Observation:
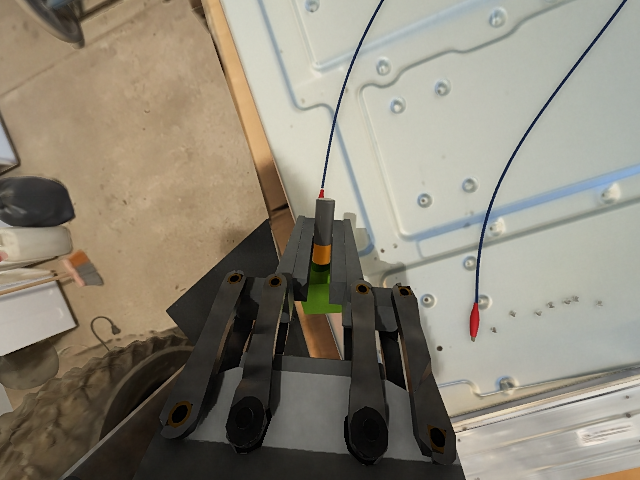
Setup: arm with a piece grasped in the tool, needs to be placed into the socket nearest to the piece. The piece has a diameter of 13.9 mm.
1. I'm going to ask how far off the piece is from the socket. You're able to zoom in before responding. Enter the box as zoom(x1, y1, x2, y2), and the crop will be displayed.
zoom(260, 200, 360, 300)
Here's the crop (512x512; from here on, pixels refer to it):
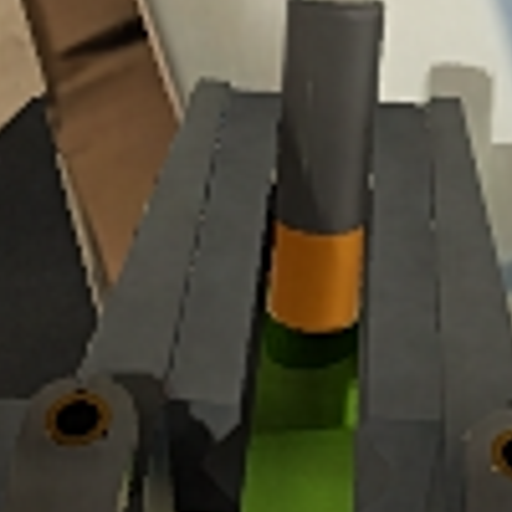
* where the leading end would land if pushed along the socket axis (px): x=315, y=333
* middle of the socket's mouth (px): x=312, y=331

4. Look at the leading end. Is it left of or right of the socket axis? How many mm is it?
right, 0.3 mm

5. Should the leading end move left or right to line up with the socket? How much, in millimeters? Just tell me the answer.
left, 0.3 mm

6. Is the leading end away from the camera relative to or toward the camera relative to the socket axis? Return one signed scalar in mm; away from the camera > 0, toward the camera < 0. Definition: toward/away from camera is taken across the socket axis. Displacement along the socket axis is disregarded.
-0.4
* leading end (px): x=312, y=320
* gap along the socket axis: 2.7 mm

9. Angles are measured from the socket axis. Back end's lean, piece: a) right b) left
a
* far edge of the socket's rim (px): x=306, y=297
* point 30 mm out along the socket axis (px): x=281, y=175
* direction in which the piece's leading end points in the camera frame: [-0.06, 0.93, 0.36]
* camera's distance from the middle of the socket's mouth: 16.4 cm

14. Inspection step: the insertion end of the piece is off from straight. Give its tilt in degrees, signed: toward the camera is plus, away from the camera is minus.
13°
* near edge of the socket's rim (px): x=320, y=368
